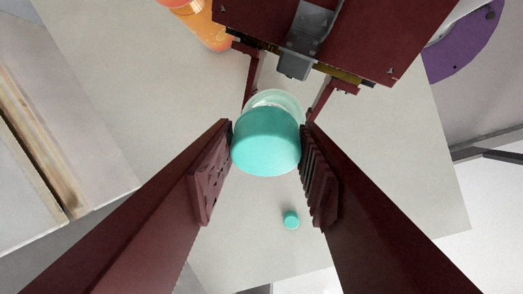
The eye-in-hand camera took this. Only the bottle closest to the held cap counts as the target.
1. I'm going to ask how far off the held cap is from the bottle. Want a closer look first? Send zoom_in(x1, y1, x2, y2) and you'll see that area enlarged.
zoom_in(210, 60, 330, 180)
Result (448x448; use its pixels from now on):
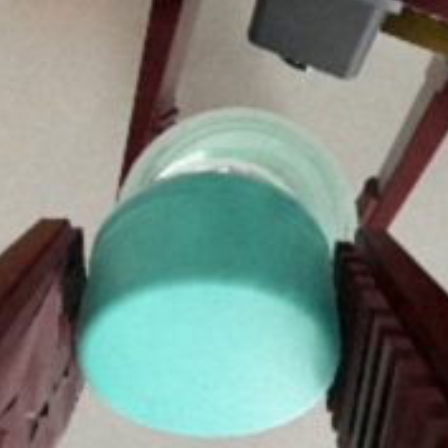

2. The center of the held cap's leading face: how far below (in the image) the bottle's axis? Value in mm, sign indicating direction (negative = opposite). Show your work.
Leading end at (209, 273), bottle at (223, 248)
Gap along the axis ≈ 19.6 mm
Pushed straight on, it lands at (218, 261)
Its miss has a component of 13.2 px down in the image
Scale that way ≈ 5.83 px/mm
Offset = 13.2 / 5.83 = 2.3 mm
Answer: 2.3

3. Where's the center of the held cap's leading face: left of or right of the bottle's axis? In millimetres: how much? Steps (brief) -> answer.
Leading end at (209, 273), bottle at (223, 248)
Gap along the axis ≈ 19.6 mm
Pushed straight on, it lands at (218, 261)
Its miss has a component of 4.6 px left
Scale that way ≈ 5.76 px/mm
Offset = 4.6 / 5.76 = 0.8 mm
Answer: left, 0.8 mm

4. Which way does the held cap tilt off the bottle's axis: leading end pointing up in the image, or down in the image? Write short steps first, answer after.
Leading end at (209, 273)
10 mm back along its center line: (207, 327)
If it were straight, that would be at (203, 282)
The difference has a component of 47.3 px down in the image
At about 7.88 px/mm, that's 47.3 / 7.88 = 6.0 mm
Its tail end leans asin(6.0 / 10) = 37° that way, so its leading end points up in the image
Answer: up
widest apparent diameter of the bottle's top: 198 px
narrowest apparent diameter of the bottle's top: 193 px
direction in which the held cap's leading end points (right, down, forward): [0.05, -0.75, 0.66]
